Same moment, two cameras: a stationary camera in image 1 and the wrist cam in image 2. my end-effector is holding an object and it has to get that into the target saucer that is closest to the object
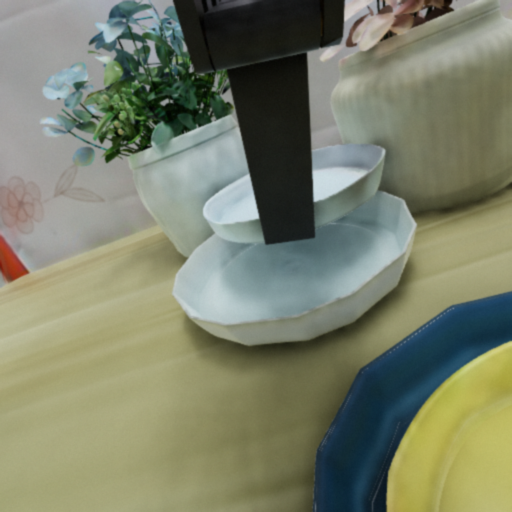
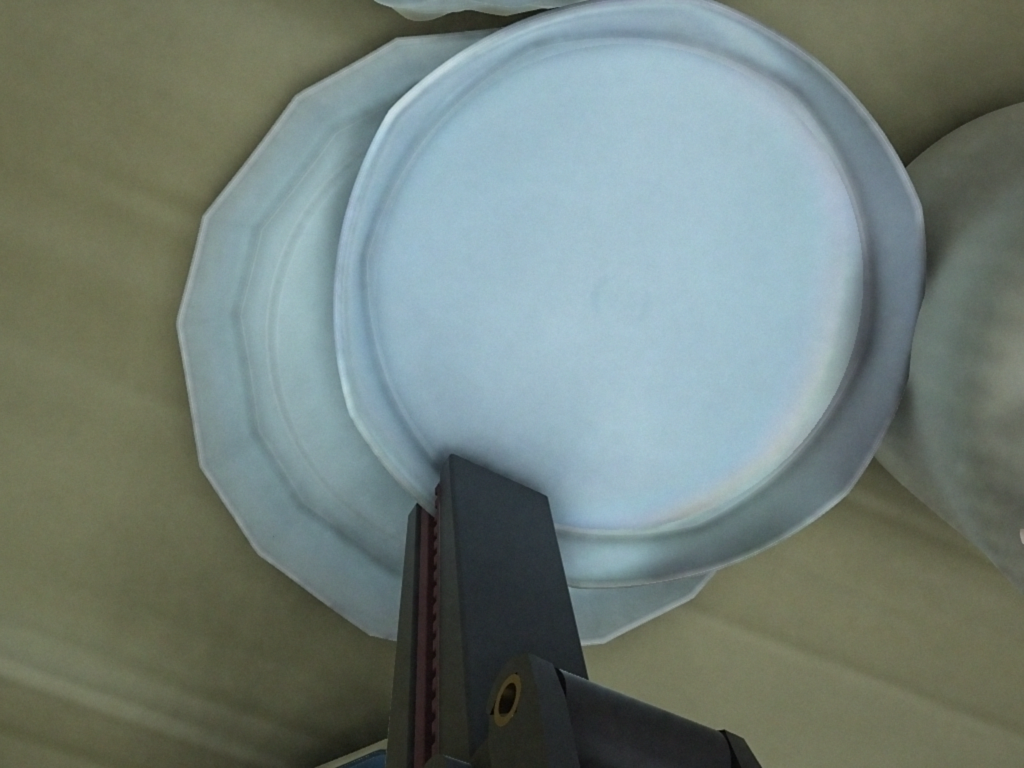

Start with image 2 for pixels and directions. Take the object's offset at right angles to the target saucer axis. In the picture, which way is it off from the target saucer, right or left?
right
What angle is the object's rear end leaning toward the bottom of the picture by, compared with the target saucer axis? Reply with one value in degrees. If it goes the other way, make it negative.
1
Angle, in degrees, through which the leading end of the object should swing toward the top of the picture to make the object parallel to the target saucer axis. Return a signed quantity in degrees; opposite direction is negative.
-1
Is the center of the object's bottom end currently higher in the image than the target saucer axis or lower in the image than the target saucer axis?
Higher
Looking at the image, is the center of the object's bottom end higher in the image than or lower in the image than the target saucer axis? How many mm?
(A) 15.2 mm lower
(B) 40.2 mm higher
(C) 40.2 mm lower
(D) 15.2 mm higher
D
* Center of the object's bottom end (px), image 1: (293, 202)
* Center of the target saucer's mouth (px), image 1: (282, 239)
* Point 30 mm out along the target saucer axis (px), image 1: (265, 191)
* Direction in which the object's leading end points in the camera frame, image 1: [0.34, 0.82, 0.45]
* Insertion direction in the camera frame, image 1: [0.34, 0.83, 0.44]
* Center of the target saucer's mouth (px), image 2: (507, 363)
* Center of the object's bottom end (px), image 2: (619, 299)
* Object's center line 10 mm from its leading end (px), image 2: (626, 307)
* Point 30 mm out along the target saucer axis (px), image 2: (513, 396)
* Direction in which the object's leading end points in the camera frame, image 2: [-0.03, -0.24, 0.97]
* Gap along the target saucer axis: 11.1 mm
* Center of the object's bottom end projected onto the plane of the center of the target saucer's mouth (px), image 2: (611, 291)
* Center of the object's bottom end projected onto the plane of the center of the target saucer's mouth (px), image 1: (298, 218)
